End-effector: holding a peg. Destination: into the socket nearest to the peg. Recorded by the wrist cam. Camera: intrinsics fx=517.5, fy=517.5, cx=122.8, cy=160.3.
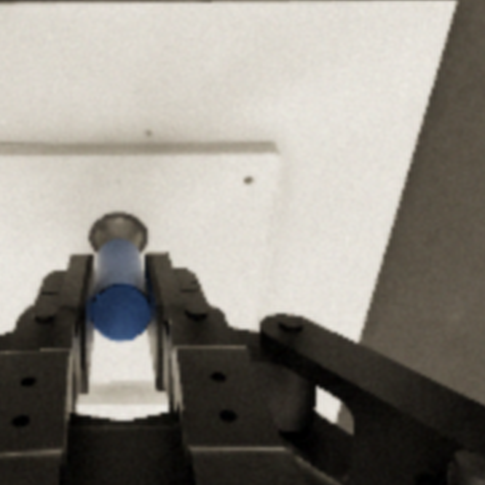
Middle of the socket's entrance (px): (118, 237)
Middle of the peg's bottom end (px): (118, 259)
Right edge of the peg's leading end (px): (141, 259)
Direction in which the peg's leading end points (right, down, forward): [-0.01, -0.09, 1.00]
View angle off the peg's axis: 16 degrees
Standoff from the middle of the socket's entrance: 5.5 mm
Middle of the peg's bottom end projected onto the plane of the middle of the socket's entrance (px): (119, 250)
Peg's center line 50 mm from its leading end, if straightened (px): (118, 376)
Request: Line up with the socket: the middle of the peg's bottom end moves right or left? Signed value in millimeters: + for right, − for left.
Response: -0.2
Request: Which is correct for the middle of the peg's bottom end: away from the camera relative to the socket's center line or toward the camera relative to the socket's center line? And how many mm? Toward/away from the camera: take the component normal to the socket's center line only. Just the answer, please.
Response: Away, 5.7 mm
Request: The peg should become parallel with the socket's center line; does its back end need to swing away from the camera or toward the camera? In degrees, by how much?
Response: Away, 23 degrees
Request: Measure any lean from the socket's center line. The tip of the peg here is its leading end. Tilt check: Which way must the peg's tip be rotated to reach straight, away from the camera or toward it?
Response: The tip must be rotated 23° toward the camera.
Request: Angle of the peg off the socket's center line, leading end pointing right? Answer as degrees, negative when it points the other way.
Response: 0
